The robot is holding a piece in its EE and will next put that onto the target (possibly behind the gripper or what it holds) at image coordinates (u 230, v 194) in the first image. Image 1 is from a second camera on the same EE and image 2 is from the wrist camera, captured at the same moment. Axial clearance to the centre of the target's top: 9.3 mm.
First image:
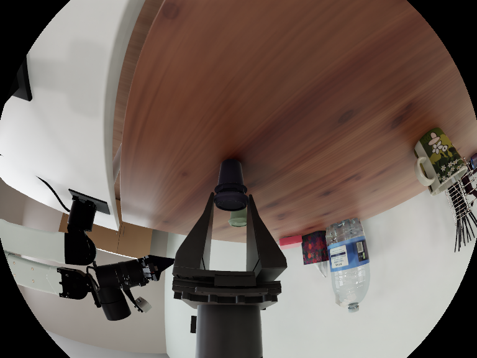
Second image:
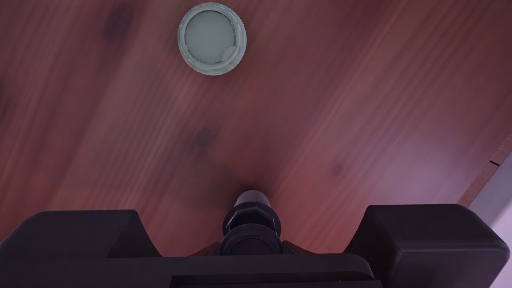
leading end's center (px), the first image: [231, 199]
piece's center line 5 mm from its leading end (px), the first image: [231, 203]
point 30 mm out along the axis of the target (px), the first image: [230, 221]
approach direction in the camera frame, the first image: [-0.02, -0.85, 0.52]
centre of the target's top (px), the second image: [251, 232]
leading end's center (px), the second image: [251, 252]
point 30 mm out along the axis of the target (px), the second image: [250, 264]
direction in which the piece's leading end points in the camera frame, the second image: [-0.03, -0.19, 0.98]
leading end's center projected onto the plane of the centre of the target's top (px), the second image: [251, 243]
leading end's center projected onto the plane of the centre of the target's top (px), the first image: [231, 191]
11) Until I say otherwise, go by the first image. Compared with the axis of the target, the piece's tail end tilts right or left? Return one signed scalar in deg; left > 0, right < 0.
2
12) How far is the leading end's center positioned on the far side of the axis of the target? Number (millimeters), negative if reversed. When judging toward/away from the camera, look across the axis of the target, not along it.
-7.1
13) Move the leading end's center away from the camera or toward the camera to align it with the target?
away
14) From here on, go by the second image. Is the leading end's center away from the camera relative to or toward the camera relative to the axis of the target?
away
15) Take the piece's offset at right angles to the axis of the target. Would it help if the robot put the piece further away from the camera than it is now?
No
